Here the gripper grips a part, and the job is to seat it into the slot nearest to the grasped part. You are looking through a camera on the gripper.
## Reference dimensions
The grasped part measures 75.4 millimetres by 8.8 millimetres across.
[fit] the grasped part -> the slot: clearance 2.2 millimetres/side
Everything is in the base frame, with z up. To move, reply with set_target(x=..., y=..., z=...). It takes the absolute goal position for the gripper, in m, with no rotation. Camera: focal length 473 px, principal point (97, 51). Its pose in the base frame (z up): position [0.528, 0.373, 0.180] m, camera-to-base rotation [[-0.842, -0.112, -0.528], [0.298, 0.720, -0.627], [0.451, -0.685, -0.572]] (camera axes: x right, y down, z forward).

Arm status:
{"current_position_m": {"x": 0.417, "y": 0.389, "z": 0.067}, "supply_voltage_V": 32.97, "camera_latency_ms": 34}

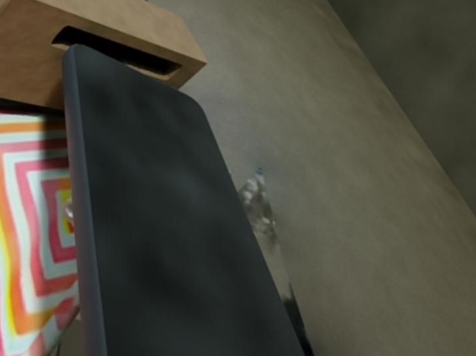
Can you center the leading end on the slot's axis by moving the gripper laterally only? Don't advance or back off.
set_target(x=0.416, y=0.389, z=0.064)
